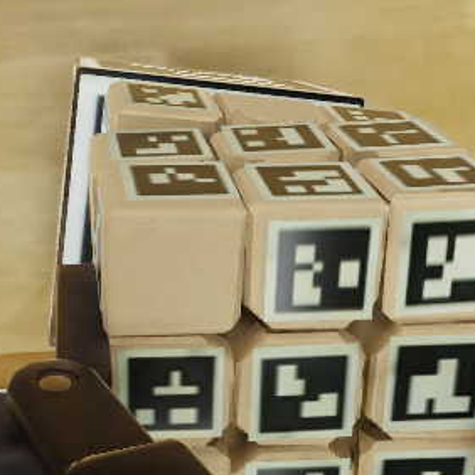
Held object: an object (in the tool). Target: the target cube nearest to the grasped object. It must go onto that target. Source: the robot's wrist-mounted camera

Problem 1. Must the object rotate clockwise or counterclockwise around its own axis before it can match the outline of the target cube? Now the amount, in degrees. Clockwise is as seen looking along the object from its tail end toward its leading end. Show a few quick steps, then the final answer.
Across its leading end, its midline runs from (90, 225) to (386, 253)
Matched to the target cube, that would run from (90, 224) to (385, 253)
So it's rolled about 0°
=> 0°
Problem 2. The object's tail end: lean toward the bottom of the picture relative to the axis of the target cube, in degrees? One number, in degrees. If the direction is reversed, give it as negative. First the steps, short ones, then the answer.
Leading end at (239, 239)
50 mm back along its center line: (287, 370)
If it were straight, that would be at (296, 311)
The difference has a component of 60.5 px toward the bottom of the picture
At about 6.63 px/mm, that's 60.5 / 6.63 = 9.1 mm
Its tail end leans asin(9.1 / 50) = 10° that way, so its leading end points toward the top of the picture
=> 10
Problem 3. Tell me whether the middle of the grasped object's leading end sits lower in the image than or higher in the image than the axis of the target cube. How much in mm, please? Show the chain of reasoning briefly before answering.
Leading end at (239, 239), target cube at (203, 226)
Gap along the axis ≈ 8.6 mm
Pushed straight on, it lands at (232, 230)
Its miss has a component of 4.3 px toward the bottom of the picture
Scale that way ≈ 4.95 px/mm
Offset = 4.3 / 4.95 = 0.9 mm
=> 0.9 mm lower
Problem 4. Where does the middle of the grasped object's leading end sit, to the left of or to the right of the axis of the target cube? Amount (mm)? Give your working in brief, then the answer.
Leading end at (239, 239), target cube at (203, 226)
Gap along the axis ≈ 8.6 mm
Pushed straight on, it lands at (232, 230)
Its miss has a component of 29.8 px right
Scale that way ≈ 5.02 px/mm
Offset = 29.8 / 5.02 = 5.9 mm
=> 5.9 mm right
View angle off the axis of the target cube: 13°
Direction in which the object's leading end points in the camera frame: [-0.02, -0.42, 0.91]
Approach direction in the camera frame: [-0.04, -0.25, 0.97]
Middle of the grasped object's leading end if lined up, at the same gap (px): (208, 235)
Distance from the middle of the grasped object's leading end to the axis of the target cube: 6.0 mm
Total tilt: 11°
